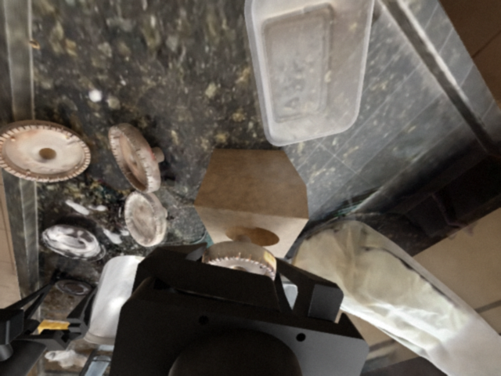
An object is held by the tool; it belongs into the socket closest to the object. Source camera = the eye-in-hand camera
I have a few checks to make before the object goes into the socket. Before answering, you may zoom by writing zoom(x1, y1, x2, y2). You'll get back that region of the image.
zoom(190, 180, 320, 310)
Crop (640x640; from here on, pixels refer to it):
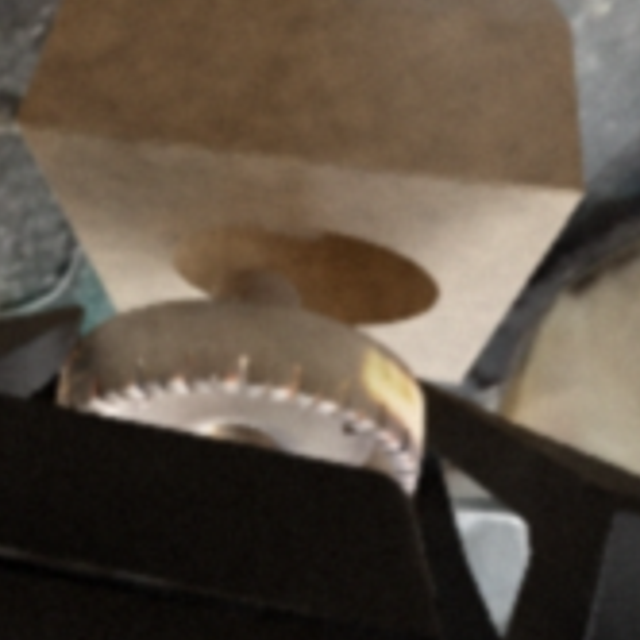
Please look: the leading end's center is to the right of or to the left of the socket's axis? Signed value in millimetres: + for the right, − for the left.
-10
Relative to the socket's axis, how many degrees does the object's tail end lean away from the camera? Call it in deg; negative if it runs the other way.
-15
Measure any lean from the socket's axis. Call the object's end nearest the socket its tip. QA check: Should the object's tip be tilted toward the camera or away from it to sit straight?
The tip should be tilted 15° toward the camera.
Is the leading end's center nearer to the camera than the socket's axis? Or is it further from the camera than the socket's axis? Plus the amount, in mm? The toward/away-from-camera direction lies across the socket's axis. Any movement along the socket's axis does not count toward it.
Unclear from this view: probably between 9 mm nearer and 2 mm further. I'd look again from closer, or from another side.
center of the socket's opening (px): (303, 281)
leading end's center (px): (256, 293)
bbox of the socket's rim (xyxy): [172, 224, 439, 326]
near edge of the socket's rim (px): (315, 228)
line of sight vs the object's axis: 57°
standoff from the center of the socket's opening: 6 mm
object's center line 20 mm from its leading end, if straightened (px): (240, 389)
